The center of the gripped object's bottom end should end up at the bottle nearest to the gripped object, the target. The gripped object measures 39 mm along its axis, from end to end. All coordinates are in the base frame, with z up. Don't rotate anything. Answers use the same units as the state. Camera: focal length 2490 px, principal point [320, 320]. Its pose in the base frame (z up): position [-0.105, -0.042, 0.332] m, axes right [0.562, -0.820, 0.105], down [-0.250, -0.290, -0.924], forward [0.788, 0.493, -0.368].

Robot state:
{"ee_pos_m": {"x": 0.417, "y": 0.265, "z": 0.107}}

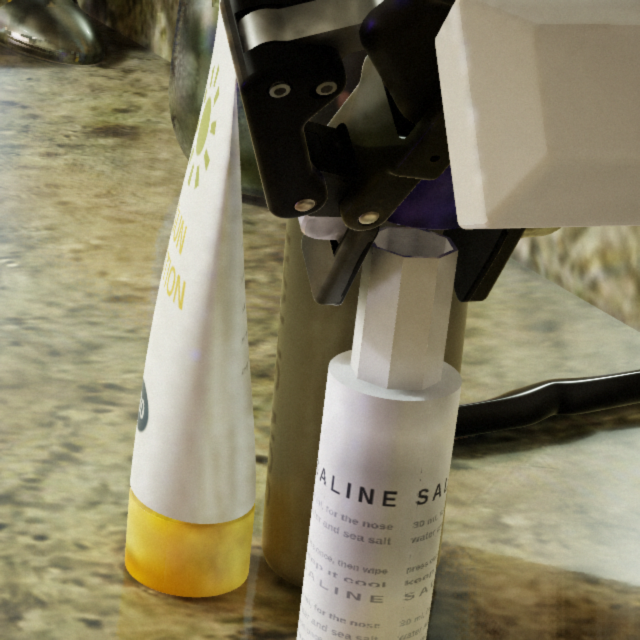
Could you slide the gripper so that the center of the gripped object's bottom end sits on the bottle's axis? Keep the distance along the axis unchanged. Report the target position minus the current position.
{"x": -0.001, "y": -0.002, "z": 0.000}
